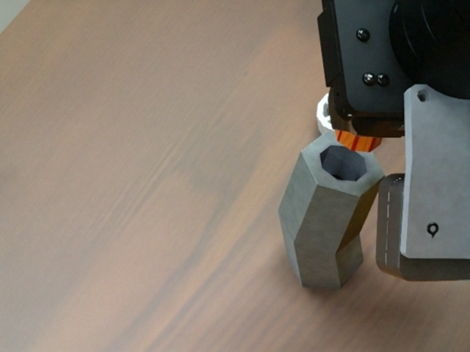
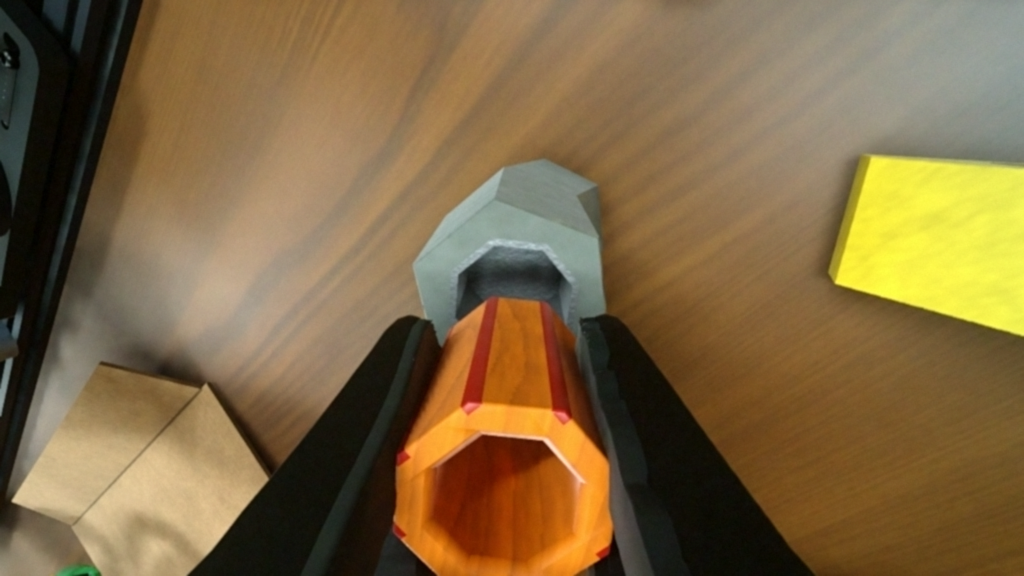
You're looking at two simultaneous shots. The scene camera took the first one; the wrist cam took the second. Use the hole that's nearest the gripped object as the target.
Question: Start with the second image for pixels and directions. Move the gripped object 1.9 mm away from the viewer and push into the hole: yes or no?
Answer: No. That move goes the wrong way. Tilt the gripped object's tail end 6.5° away from the viewer, pivoting on its leading end. Move the gripped object 1.9 mm toward the viewer. Then push it straight in.
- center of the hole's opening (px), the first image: (343, 163)
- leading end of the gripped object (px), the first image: (357, 137)
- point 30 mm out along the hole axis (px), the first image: (361, 119)
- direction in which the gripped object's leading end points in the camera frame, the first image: [-0.22, 0.75, 0.63]
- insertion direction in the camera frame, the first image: [-0.24, 0.67, 0.71]
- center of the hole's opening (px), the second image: (512, 302)
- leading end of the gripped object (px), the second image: (512, 360)
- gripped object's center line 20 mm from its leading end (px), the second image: (509, 426)
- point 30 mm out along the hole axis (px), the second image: (508, 384)
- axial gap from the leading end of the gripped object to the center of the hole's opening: 19.9 mm
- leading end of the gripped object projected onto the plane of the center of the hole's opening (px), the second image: (514, 310)
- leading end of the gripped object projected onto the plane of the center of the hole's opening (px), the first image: (345, 166)
